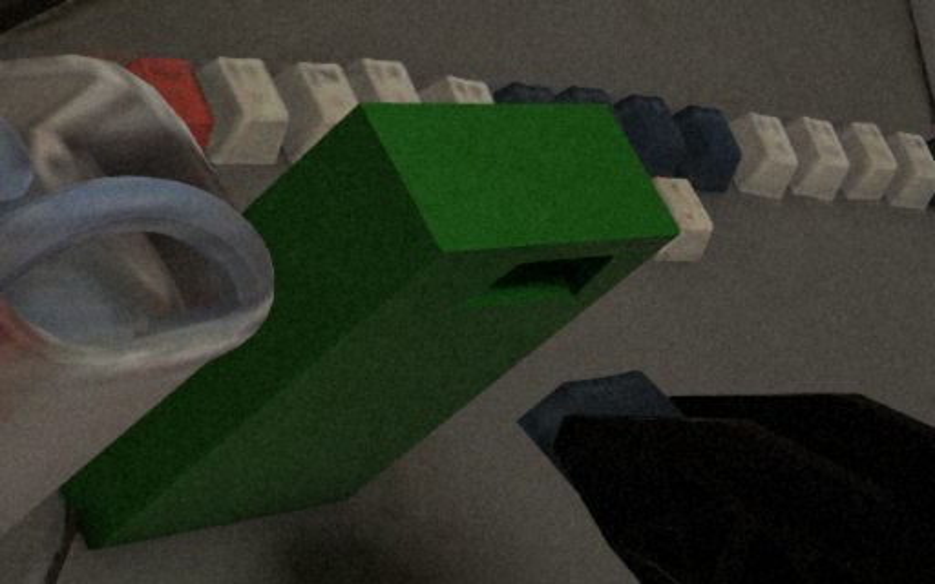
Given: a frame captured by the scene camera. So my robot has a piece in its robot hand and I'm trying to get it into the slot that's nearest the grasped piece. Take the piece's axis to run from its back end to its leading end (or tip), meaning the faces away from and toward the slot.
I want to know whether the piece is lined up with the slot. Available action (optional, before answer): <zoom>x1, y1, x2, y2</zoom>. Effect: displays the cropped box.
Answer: <zoom>430, 170, 770, 510</zoom>
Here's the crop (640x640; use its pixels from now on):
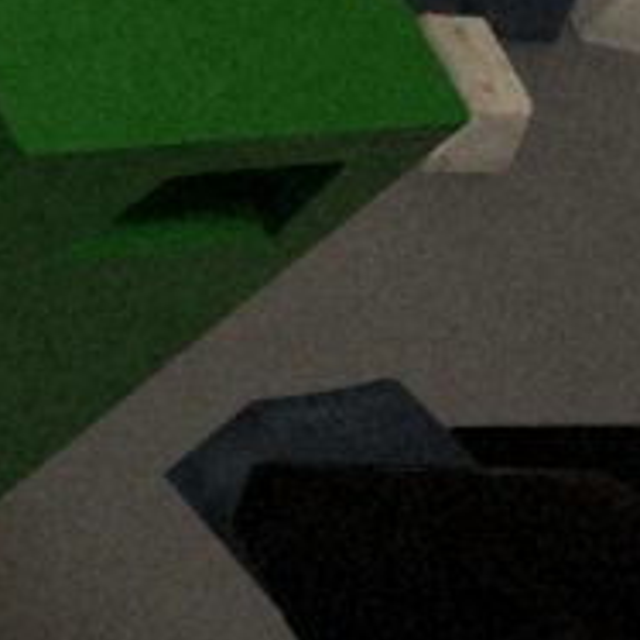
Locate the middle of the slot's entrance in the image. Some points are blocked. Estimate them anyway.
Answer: (213, 209)
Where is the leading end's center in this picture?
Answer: (288, 417)
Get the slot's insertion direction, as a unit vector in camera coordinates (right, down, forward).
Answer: [-0.46, -0.84, 0.29]
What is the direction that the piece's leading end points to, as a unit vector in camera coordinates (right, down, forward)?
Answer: [-0.59, -0.71, 0.38]
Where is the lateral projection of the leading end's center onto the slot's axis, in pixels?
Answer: (302, 367)
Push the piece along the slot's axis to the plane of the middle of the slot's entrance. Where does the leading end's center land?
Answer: (202, 264)
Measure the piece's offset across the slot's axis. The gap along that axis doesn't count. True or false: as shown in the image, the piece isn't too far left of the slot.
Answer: False
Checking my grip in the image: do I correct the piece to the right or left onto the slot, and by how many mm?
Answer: Right, 3 mm
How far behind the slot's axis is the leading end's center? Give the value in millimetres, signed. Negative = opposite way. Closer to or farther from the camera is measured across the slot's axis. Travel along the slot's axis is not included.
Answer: 12
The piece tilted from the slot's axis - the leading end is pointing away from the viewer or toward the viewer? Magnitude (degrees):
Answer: 6° away
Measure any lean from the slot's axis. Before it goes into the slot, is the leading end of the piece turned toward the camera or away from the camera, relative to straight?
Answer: away
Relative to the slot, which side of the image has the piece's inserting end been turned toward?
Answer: Left
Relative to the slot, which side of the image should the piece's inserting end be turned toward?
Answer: Right
